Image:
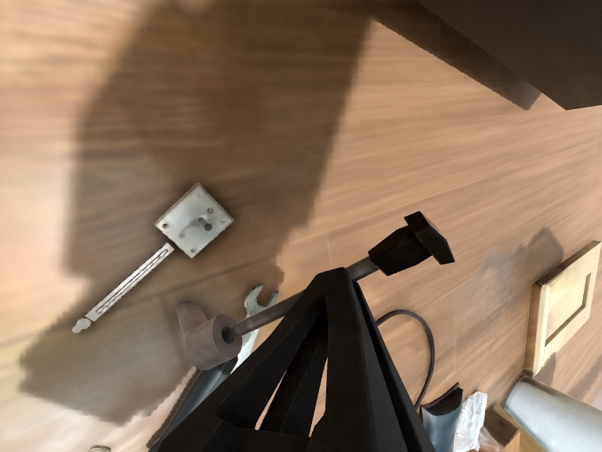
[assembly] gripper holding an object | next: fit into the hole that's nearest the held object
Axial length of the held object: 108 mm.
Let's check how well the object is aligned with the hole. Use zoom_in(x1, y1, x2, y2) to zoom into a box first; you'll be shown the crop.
zoom_in(190, 280, 290, 380)
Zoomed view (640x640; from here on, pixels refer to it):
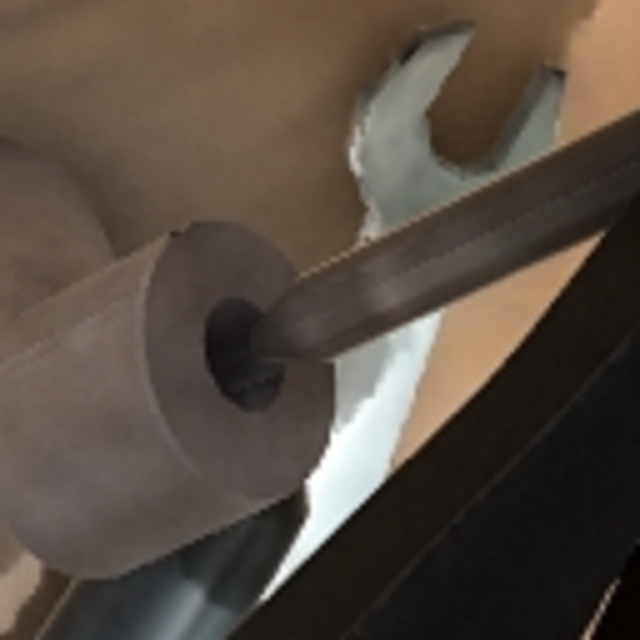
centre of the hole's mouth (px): (244, 353)
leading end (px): (263, 343)
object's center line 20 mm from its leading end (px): (454, 247)
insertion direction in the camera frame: [-0.83, 0.49, 0.27]
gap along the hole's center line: 2.0 mm
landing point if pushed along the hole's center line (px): (244, 353)

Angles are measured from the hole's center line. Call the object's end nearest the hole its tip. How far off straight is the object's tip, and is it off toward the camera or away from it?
4°, away from the camera

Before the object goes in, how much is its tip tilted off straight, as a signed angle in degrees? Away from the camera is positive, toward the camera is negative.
+4°

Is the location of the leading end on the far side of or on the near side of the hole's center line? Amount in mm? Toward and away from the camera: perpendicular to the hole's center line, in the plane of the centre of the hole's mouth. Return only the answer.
0.0 mm
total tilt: 4°
